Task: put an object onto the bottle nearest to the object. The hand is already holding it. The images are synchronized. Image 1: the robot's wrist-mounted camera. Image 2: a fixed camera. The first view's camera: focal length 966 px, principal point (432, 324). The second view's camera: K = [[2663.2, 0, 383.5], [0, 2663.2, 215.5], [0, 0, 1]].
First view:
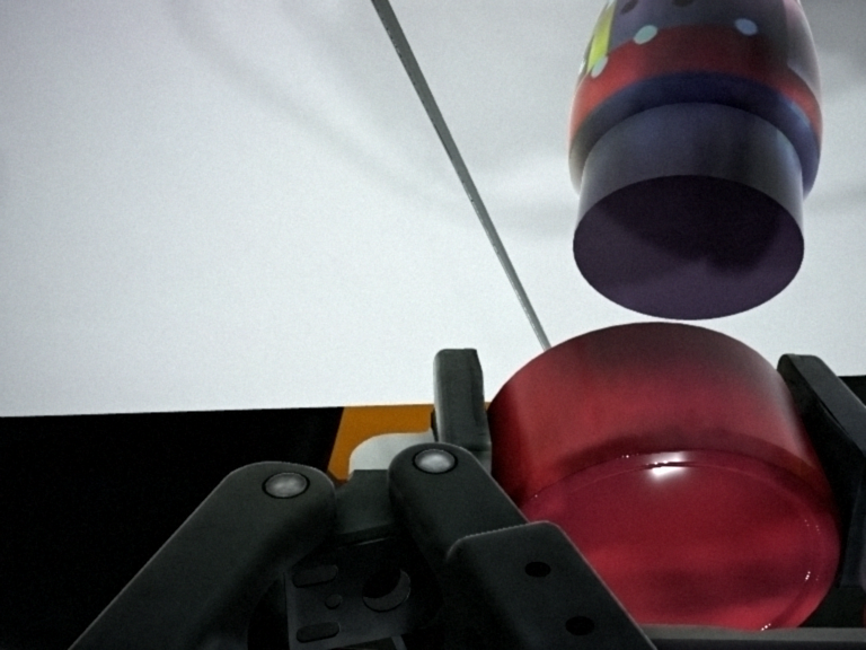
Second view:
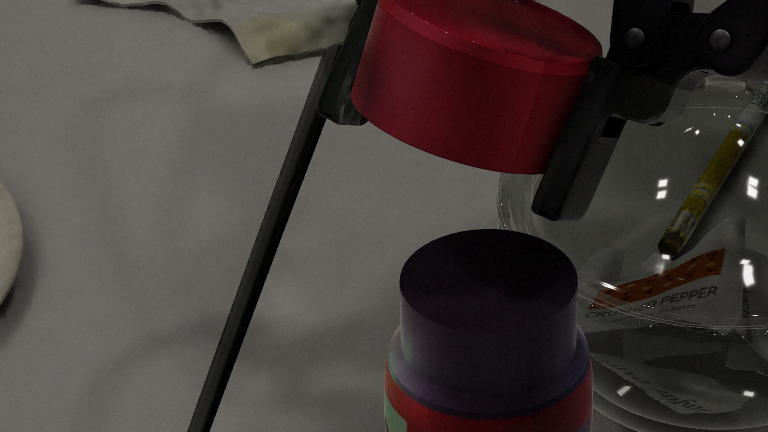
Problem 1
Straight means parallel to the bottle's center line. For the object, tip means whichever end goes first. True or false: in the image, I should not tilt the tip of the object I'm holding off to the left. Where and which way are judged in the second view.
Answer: True

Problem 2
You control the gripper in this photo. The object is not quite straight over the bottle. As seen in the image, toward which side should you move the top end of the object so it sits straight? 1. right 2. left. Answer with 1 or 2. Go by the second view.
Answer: 2

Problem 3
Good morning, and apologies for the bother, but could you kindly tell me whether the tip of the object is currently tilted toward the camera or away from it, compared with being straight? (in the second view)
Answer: Toward

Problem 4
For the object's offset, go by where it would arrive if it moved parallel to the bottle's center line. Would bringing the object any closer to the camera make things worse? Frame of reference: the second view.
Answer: No

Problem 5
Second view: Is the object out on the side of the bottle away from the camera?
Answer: Yes

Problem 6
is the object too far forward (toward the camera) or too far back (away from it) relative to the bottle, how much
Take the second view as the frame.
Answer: too far back, 1.9 mm

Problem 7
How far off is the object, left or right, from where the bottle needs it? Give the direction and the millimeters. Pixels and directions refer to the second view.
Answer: 6.2 mm left

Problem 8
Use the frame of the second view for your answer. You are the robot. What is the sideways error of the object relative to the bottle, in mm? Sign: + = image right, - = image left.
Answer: -6.2 mm
